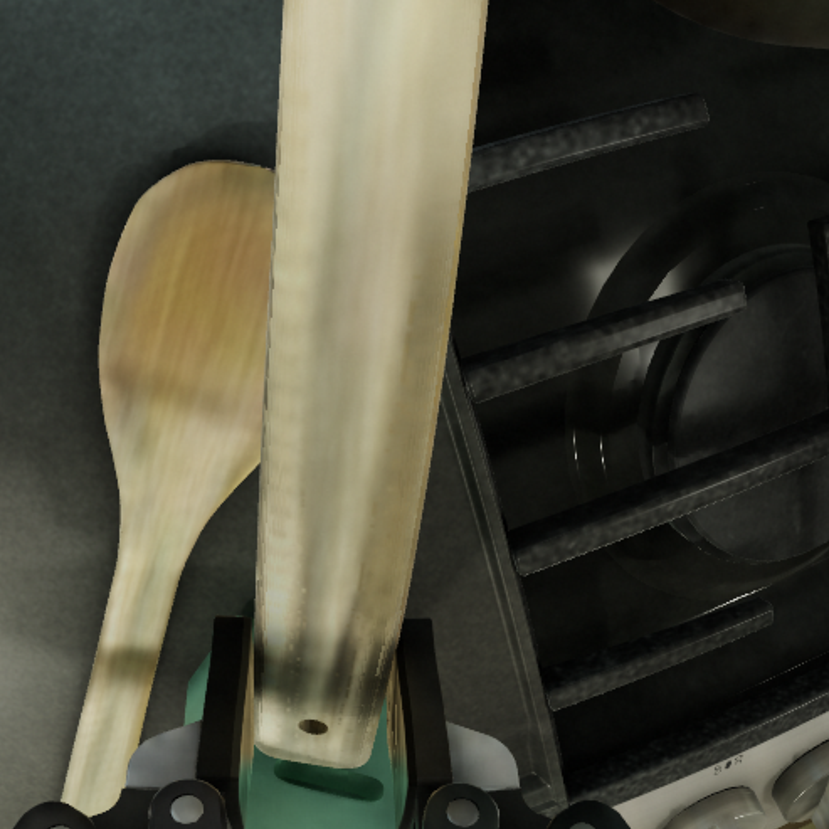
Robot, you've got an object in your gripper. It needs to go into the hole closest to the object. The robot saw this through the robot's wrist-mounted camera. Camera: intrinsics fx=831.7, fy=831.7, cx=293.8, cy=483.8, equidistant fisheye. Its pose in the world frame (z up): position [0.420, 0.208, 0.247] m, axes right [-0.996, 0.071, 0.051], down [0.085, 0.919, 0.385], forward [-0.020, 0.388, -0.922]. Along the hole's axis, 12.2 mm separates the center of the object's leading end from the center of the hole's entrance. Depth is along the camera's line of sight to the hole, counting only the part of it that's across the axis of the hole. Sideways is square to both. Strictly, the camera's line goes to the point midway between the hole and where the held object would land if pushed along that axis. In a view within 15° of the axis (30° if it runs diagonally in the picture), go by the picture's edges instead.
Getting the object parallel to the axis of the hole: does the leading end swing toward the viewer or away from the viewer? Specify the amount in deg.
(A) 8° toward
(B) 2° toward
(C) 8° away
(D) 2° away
A
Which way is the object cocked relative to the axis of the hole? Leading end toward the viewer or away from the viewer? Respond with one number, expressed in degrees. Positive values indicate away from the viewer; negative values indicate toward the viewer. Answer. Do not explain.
8
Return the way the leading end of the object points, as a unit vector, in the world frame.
[0.07, 0.91, -0.42]
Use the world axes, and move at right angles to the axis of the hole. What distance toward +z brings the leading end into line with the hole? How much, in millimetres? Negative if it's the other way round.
0.4
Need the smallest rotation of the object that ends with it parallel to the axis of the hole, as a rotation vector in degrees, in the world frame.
[2, -5, -10]
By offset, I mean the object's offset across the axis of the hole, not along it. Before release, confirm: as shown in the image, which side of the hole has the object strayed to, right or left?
Left
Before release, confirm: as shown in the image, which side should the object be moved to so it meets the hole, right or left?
Right
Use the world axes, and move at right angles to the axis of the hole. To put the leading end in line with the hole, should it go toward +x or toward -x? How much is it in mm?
7.0 mm -x
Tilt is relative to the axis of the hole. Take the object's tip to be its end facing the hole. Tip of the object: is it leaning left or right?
Right.
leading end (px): [311, 752]
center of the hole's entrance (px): [329, 780]
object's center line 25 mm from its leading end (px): [316, 703]
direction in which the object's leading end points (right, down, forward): [-0.02, 0.68, 0.73]
